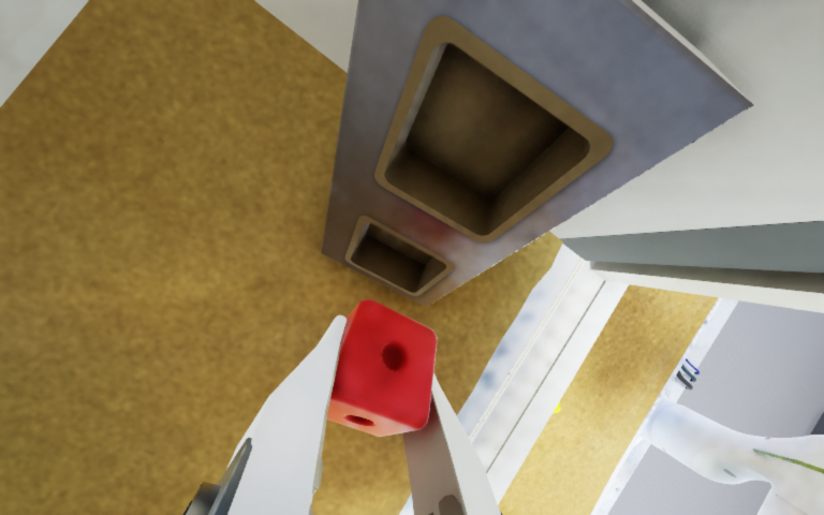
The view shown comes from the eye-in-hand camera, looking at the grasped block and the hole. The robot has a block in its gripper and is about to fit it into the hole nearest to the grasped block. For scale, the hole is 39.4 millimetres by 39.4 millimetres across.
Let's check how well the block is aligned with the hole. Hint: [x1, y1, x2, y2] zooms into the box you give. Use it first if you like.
[270, 200, 550, 480]
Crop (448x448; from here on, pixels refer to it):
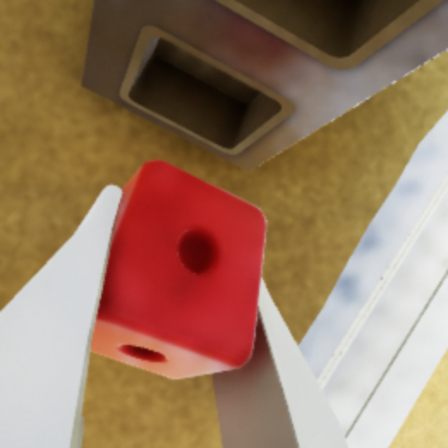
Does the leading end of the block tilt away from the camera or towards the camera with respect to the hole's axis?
Away
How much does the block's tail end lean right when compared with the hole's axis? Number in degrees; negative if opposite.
+5
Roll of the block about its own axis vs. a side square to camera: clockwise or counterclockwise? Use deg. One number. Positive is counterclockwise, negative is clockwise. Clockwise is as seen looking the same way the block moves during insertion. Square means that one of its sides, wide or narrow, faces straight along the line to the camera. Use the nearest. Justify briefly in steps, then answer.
Across its leading end, its midline runs from (127, 180) to (236, 230)
Square to the camera, that would run from (123, 190) to (243, 223)
So it's rolled about 19° clockwise
=> -19
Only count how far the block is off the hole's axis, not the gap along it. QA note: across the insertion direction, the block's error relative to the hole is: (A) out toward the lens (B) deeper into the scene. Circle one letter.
B
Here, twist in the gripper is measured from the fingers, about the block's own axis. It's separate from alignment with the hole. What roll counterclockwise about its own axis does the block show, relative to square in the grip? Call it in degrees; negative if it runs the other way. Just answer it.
+3
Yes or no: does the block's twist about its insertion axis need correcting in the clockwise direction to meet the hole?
No
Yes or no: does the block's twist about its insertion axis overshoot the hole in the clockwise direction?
Yes
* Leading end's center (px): (184, 206)
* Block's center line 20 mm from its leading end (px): (161, 284)
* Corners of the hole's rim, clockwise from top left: (152, 32), (286, 106), (229, 151), (126, 98)
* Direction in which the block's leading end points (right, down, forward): [0.17, -0.68, 0.71]
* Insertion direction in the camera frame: [0.32, -0.77, 0.54]
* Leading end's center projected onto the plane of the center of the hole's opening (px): (221, 116)
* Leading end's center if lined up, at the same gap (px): (155, 191)
